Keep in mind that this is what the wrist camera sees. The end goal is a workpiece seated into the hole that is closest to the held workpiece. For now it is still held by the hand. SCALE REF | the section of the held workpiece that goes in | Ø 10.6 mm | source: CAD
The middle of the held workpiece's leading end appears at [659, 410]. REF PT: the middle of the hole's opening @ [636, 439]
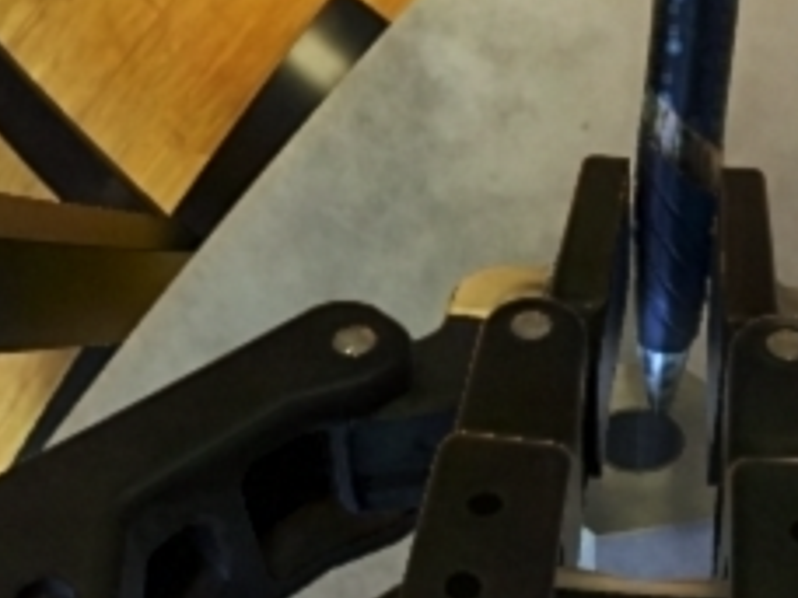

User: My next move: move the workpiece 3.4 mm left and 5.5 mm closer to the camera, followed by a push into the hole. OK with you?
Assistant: Yes. It's already straight, so go ahead.
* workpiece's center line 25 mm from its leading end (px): [670, 283]
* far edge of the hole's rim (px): [638, 410]
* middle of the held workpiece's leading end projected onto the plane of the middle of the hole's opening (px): [659, 417]
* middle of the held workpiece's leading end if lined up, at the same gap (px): [636, 432]
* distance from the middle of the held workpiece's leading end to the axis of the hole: 6.5 mm
